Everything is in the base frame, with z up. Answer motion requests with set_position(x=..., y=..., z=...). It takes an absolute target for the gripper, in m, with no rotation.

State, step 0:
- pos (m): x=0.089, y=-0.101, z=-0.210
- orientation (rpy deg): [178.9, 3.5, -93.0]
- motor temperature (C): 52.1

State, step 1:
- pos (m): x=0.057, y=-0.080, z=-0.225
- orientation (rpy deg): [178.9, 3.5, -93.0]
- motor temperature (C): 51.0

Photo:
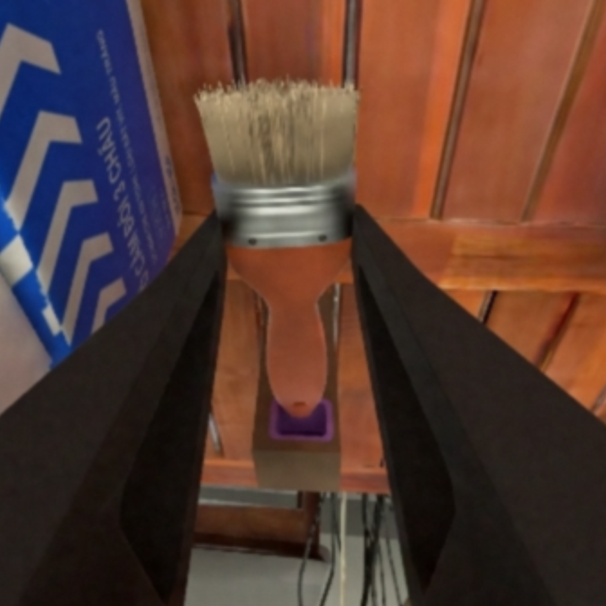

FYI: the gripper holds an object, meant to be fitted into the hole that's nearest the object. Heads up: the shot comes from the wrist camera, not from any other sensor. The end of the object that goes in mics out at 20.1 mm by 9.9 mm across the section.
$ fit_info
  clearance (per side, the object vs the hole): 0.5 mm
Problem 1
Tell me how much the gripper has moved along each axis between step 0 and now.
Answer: x=-0.032, y=0.021, z=-0.015

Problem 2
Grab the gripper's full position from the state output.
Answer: x=0.057, y=-0.080, z=-0.225
